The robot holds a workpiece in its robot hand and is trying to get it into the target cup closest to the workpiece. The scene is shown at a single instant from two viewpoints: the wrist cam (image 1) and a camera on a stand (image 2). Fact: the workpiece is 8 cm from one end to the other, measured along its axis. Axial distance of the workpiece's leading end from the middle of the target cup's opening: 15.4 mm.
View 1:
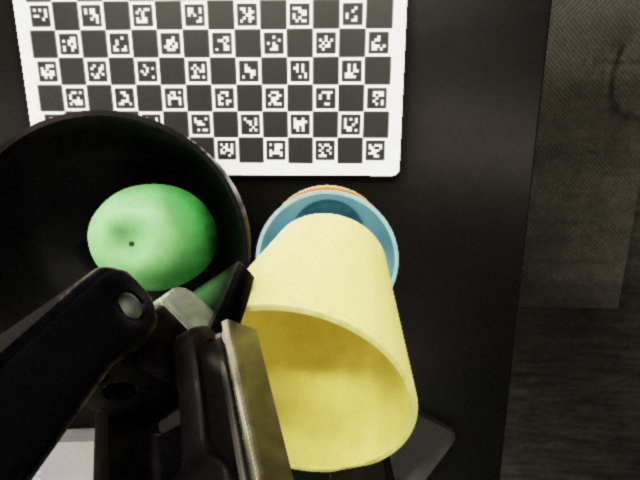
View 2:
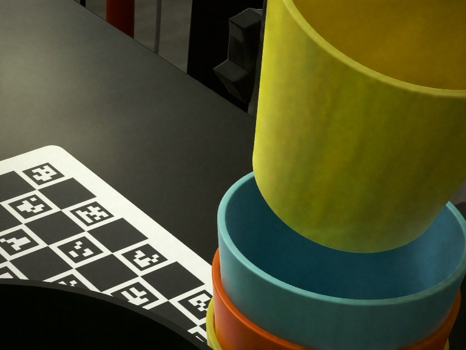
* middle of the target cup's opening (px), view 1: [326, 262]
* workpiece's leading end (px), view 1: [328, 263]
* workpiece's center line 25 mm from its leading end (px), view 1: [320, 294]
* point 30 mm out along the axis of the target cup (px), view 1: [325, 278]
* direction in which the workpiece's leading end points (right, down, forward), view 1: [0.16, -0.49, 0.86]
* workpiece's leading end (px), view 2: [346, 176]
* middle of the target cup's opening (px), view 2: [345, 224]
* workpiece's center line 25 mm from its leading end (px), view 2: [367, 122]
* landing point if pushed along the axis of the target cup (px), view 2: [340, 218]
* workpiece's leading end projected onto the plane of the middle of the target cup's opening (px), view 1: [328, 256]
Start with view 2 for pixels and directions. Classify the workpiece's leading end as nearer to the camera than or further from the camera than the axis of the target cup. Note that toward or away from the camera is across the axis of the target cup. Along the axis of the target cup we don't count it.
further
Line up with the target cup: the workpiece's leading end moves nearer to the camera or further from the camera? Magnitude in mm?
2.8 mm nearer
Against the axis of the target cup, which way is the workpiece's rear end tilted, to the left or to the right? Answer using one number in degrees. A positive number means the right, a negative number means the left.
8
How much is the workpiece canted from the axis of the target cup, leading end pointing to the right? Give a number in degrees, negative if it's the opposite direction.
-8
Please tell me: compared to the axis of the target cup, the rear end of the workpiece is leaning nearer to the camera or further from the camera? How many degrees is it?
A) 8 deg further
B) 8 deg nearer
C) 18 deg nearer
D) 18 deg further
C
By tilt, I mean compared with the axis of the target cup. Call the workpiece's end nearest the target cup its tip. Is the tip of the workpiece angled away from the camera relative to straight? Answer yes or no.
yes
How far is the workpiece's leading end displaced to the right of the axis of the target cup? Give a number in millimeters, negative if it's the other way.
-1.8
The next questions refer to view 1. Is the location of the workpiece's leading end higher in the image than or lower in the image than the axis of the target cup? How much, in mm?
3.2 mm higher
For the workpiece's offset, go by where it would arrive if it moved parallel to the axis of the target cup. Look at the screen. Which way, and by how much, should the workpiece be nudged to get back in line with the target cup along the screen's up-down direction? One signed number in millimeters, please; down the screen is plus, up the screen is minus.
+3.2 mm
